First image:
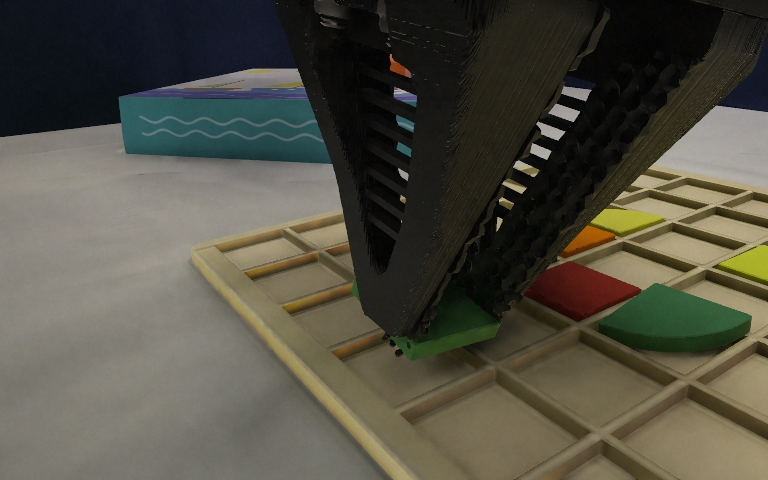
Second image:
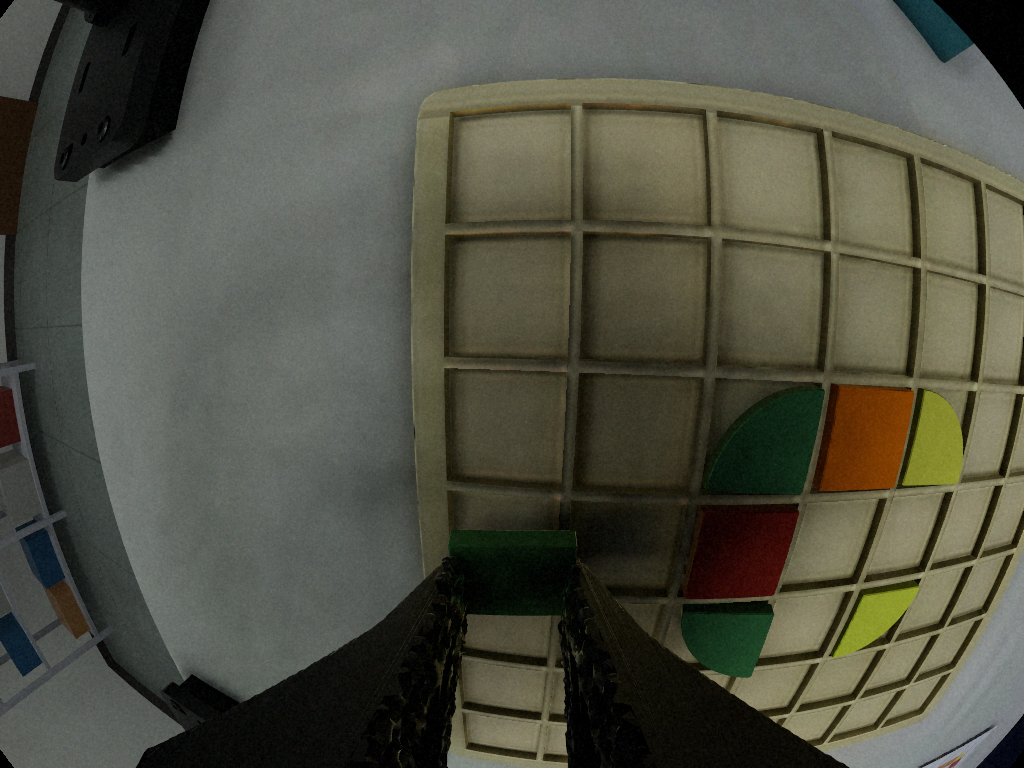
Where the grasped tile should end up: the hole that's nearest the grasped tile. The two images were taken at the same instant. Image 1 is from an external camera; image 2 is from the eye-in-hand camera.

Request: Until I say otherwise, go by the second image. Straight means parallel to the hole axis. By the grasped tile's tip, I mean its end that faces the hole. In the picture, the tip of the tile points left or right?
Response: left

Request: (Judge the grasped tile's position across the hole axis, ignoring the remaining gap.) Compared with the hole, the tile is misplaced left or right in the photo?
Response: Right

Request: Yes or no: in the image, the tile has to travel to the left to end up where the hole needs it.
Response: Yes

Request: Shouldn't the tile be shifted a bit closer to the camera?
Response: No

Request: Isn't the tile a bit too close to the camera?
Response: Yes

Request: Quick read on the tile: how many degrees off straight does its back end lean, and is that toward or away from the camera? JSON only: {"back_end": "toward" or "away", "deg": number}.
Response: {"back_end": "away", "deg": 13.2}

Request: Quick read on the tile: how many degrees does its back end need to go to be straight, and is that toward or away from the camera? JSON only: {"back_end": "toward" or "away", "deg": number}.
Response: {"back_end": "toward", "deg": 13.2}
